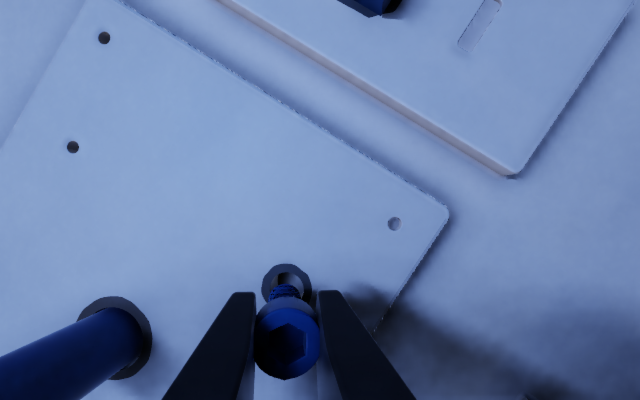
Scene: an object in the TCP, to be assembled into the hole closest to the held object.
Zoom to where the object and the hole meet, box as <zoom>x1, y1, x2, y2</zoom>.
<zoom>210, 250, 340, 380</zoom>
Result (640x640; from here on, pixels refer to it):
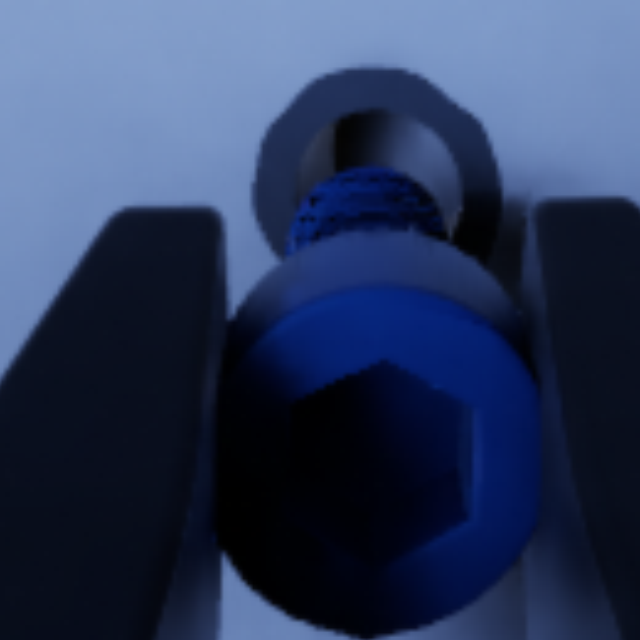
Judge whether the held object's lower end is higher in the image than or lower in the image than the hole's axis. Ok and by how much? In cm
0.21 cm lower
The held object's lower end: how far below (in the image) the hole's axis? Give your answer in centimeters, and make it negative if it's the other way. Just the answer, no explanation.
0.21
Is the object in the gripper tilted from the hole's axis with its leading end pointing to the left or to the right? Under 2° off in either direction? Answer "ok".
left
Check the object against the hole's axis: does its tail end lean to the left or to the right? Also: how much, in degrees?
11° right
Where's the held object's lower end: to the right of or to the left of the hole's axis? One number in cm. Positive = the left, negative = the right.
0.02
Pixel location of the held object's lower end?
(367, 242)
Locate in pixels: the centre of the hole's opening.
(377, 194)
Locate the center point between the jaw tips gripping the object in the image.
(347, 287)
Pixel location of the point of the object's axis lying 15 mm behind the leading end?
(372, 339)
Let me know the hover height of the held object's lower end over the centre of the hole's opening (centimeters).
0.15
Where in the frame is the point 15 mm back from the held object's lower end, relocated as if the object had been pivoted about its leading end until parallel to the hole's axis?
(302, 341)
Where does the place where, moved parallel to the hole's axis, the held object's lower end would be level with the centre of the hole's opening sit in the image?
(373, 234)
